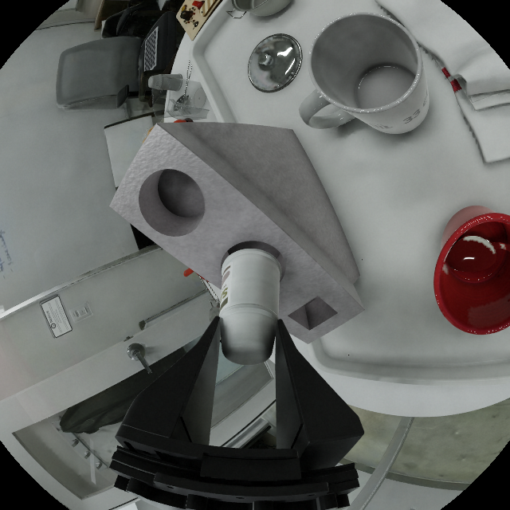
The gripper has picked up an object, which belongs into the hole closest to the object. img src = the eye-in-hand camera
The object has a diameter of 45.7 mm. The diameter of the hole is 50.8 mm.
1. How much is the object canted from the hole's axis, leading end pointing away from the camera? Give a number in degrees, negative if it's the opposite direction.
-6

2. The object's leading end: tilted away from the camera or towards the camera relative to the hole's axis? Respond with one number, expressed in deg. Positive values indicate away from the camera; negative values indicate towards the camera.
-6

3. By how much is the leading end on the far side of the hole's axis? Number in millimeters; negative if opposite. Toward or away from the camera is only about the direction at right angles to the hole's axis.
0.1

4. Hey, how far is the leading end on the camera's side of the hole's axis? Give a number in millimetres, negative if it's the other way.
-0.1
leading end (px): (251, 271)
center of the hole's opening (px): (253, 269)
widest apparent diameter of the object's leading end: 59 px
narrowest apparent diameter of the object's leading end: 43 px
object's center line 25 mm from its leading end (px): (250, 296)
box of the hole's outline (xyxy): [220, 240, 285, 293]
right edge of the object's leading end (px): (281, 273)
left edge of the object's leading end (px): (222, 270)
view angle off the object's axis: 43 degrees
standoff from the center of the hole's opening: 3.3 mm
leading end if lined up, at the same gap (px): (253, 271)
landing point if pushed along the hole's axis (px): (251, 269)
